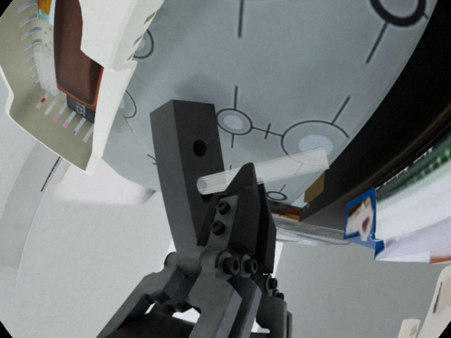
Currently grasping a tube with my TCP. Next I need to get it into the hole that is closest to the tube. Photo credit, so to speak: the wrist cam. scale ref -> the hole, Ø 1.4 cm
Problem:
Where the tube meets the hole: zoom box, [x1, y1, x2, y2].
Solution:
[150, 120, 250, 220]
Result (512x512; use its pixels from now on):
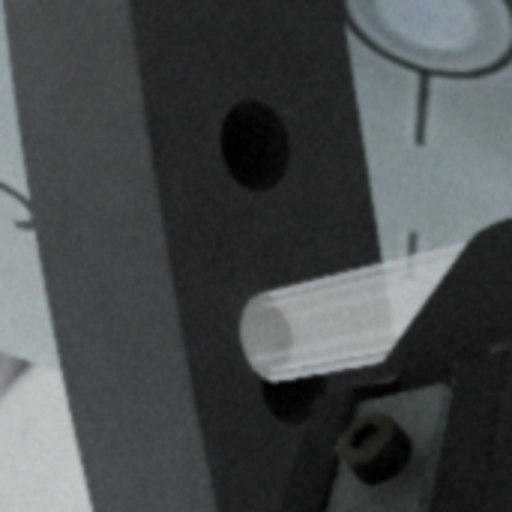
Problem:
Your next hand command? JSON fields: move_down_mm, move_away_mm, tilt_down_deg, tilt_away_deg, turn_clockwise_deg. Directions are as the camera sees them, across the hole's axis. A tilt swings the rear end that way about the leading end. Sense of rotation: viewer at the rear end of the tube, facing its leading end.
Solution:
{"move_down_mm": 6.3, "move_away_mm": 7.0, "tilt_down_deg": 9, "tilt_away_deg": -6, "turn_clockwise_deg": 0}
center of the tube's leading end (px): (270, 337)
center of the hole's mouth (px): (295, 380)
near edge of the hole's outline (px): (261, 380)
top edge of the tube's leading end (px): (266, 293)
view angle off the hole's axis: 44°
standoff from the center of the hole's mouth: 2 mm
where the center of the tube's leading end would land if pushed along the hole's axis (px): (262, 337)
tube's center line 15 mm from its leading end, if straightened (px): (346, 337)
